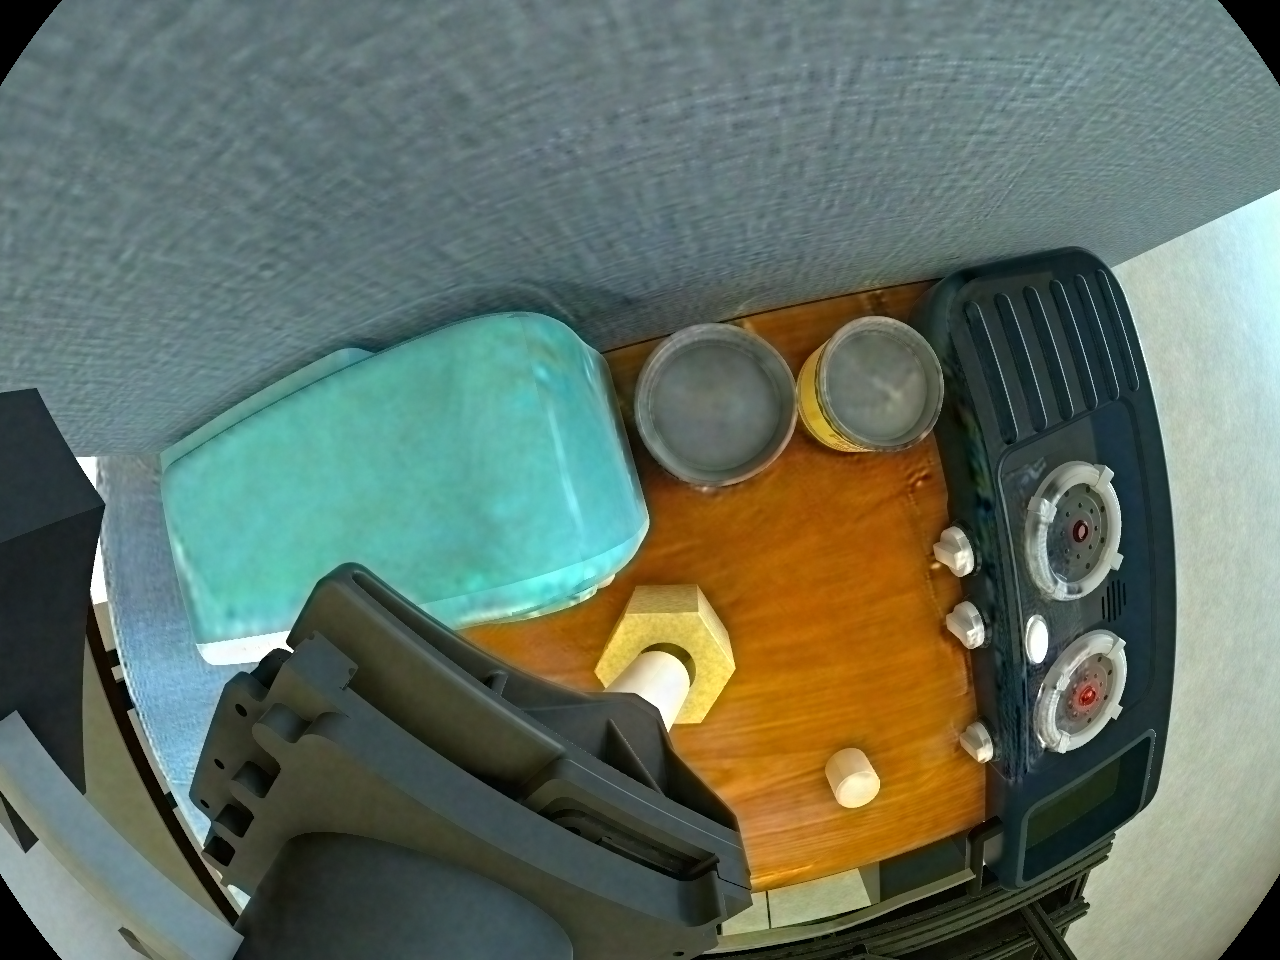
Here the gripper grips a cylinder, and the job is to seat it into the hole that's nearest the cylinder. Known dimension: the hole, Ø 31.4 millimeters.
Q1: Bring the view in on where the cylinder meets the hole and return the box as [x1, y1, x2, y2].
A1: [590, 600, 730, 740]
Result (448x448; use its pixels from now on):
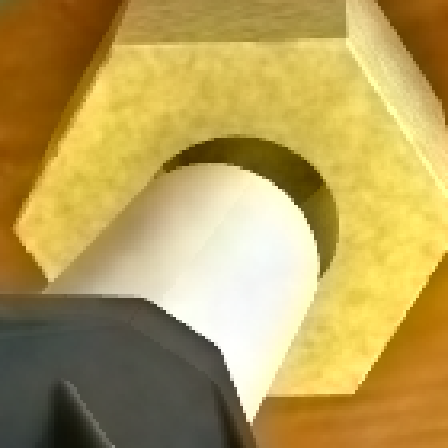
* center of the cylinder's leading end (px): (217, 259)
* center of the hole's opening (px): (236, 229)
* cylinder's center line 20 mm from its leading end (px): (182, 306)
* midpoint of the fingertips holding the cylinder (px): (69, 418)
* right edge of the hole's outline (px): (338, 240)
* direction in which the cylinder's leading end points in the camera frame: [0.27, 0.04, 0.96]
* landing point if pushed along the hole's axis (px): (222, 221)

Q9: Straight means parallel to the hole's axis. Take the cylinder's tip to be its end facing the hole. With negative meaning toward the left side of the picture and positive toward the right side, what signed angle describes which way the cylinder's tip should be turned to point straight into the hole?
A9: -11°

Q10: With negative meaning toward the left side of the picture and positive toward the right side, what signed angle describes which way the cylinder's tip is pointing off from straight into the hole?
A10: +11°

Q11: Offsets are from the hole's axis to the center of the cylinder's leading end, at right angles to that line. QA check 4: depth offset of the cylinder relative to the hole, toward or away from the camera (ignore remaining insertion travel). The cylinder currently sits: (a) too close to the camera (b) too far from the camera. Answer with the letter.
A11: a

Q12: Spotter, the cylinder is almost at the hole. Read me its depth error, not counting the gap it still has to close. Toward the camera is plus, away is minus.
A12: +1.0 mm
